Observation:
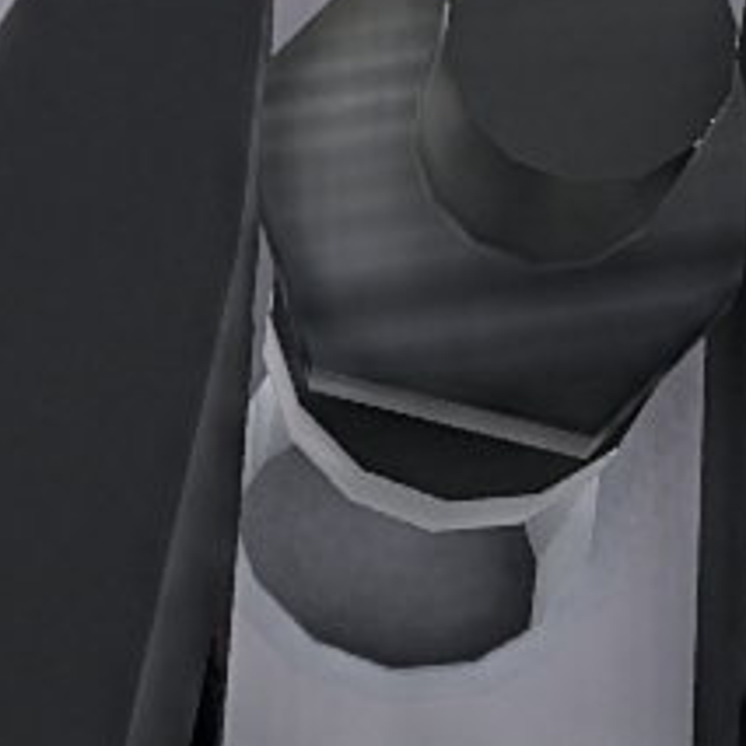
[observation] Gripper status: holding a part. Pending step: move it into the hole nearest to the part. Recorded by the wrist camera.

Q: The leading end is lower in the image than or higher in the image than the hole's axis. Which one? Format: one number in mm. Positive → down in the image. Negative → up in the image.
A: -1.6

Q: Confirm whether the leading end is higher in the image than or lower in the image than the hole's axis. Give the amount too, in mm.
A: 1.6 mm higher

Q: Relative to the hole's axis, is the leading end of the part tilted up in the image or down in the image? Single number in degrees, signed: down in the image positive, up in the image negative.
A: -1

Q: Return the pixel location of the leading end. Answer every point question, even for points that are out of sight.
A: (454, 344)

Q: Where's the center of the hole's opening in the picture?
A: (414, 483)

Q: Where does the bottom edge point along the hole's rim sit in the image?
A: (415, 671)

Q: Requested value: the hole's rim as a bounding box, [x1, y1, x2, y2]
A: [228, 304, 598, 666]

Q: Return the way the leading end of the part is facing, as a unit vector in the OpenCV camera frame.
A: [-0.04, 0.28, 0.96]

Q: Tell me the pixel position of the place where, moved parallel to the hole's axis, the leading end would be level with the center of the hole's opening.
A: (423, 425)
